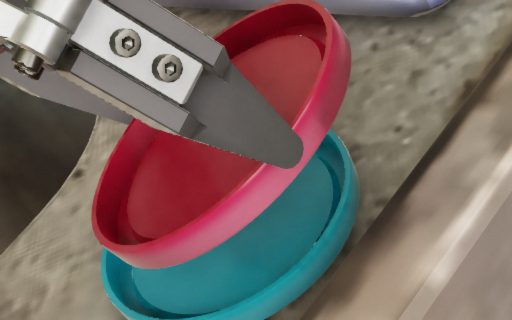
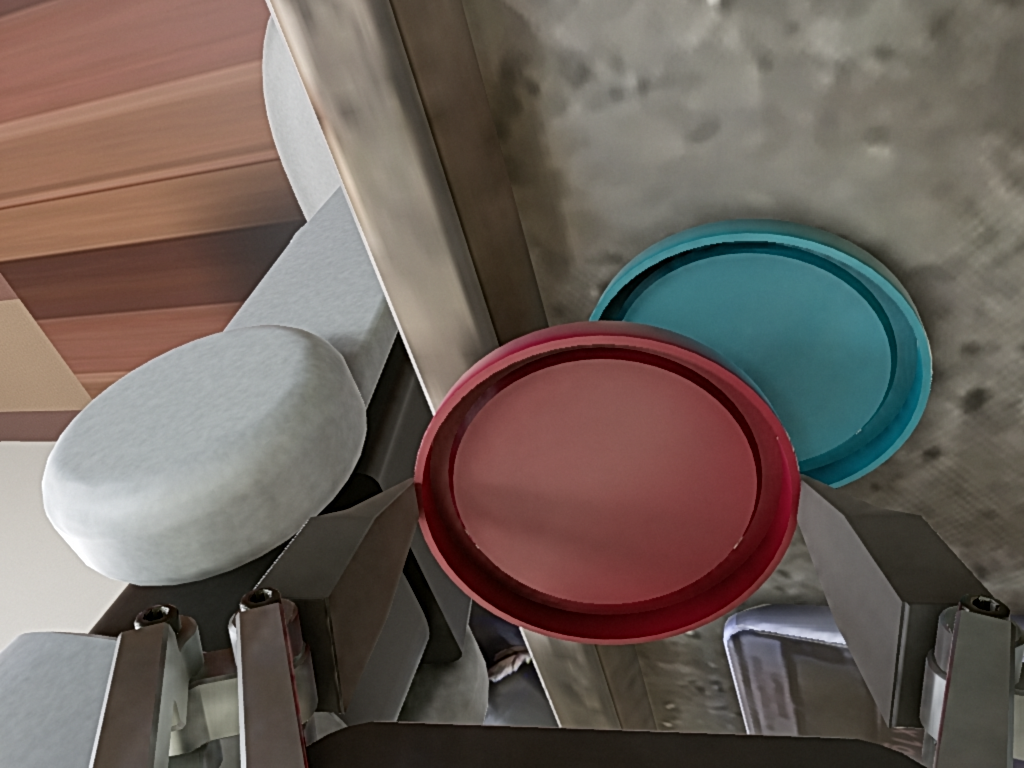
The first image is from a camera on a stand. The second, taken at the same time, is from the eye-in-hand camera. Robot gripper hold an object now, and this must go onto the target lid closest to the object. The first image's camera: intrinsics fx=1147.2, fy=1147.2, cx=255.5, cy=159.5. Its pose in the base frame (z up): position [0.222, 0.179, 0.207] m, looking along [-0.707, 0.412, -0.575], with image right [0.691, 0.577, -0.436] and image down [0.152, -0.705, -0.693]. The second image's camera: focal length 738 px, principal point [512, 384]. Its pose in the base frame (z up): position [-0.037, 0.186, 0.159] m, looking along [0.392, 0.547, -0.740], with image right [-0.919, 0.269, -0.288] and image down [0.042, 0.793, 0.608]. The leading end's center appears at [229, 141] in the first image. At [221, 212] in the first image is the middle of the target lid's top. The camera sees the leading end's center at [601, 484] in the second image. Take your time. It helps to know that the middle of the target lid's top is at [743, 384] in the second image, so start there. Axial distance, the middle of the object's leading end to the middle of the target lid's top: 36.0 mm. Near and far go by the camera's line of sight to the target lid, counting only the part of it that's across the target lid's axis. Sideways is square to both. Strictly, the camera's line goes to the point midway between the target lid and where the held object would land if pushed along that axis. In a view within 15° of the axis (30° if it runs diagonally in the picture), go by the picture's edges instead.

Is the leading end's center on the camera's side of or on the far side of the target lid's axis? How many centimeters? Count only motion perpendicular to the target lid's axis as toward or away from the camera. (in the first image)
camera's side, 2.54 cm

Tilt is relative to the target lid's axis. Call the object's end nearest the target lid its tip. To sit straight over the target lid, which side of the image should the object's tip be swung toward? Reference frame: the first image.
Left

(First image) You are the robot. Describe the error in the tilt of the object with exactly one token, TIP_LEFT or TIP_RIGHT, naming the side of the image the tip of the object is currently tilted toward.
TIP_RIGHT

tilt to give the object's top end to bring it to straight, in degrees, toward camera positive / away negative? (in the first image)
+8°

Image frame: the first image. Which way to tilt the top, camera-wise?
Toward the camera.
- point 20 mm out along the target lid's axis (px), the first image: [189, 164]
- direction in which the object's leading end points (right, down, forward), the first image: [0.65, 0.61, 0.44]
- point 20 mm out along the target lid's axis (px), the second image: [738, 438]
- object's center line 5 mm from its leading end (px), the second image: [601, 497]
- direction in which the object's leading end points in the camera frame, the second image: [0.10, -0.48, 0.87]
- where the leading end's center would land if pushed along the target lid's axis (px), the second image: [629, 385]
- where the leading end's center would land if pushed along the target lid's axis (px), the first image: [288, 233]

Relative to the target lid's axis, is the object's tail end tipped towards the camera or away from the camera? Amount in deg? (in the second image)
towards, 11°

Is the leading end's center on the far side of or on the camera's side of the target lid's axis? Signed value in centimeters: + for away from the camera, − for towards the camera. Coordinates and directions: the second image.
0.70

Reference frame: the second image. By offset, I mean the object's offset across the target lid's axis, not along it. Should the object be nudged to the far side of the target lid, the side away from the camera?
No

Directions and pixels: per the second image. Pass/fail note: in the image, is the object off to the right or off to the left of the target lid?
Off to the left

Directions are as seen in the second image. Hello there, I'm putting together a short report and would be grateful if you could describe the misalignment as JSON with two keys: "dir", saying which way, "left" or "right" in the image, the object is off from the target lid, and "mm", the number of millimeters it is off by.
{"dir": "left", "mm": 27.4}
